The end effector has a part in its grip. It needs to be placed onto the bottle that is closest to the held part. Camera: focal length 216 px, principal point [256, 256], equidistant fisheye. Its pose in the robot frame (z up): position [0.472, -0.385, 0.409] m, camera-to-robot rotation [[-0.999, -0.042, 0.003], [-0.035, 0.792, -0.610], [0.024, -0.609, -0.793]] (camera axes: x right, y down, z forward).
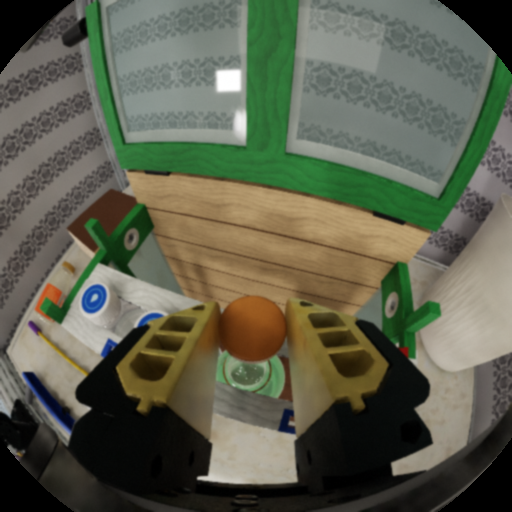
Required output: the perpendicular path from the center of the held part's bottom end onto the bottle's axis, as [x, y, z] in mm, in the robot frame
[2.6, 13.1, 0.0]
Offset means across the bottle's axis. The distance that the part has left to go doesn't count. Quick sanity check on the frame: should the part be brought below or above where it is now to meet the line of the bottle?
Below
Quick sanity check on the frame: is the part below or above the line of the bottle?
Above
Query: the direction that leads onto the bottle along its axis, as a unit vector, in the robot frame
[0.00, 0.00, -1.00]
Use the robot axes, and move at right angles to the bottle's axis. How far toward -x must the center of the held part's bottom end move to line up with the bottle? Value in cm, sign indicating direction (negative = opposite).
-0.26
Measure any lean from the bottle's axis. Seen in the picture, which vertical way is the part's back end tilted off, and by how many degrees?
Down, 6°
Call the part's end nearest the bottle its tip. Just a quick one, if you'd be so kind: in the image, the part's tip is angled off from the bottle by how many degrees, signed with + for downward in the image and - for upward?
-6°
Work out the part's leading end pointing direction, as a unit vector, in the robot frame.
[-0.02, -0.10, -0.99]
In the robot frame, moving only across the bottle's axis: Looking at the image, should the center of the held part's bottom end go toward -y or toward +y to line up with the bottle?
+y
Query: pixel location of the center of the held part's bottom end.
[252, 332]
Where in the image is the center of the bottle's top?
[246, 367]
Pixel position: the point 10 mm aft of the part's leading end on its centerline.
[252, 328]
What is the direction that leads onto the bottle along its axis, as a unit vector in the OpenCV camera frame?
[-0.02, 0.61, 0.79]
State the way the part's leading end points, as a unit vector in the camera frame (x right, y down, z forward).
[0.00, 0.53, 0.85]
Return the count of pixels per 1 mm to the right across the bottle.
1.8
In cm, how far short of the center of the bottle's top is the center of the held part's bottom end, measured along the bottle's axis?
Unclear from nearly end-on: about 1.90 to 3.20 cm. A look from the side would settle it.
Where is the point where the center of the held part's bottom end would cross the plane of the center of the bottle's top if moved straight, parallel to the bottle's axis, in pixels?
[252, 345]
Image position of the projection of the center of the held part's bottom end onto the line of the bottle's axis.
[245, 359]
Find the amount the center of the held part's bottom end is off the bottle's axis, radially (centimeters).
1.33
